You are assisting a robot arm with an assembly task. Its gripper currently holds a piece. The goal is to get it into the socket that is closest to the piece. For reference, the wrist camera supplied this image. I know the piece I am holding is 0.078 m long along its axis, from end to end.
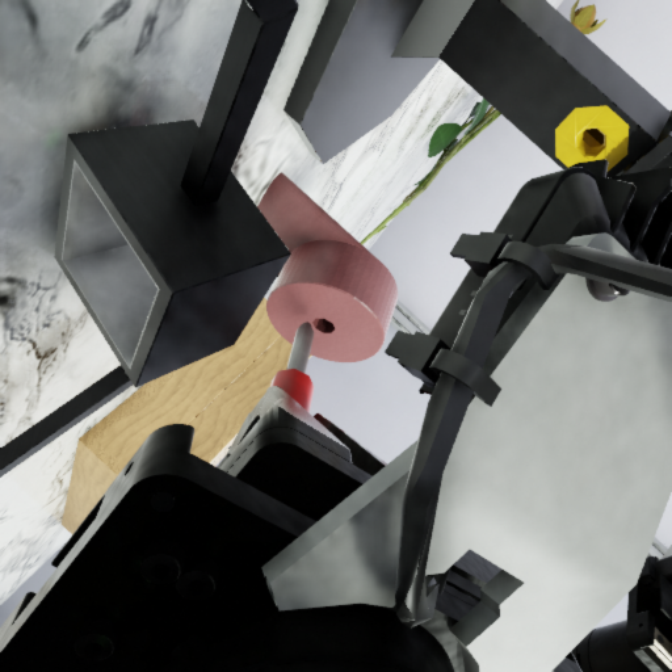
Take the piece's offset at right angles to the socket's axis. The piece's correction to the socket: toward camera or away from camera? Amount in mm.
Away from camera, 3 mm.
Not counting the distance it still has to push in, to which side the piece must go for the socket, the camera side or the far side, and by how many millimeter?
To the far side, 3 mm.
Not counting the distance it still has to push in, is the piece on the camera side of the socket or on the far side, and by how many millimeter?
On the camera side, 3 mm.
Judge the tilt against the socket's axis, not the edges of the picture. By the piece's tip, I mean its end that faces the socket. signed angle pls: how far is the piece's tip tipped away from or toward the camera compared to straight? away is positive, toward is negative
+17°
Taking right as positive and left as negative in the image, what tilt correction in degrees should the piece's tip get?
6°
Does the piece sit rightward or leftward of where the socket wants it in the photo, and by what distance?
Leftward, 7 mm
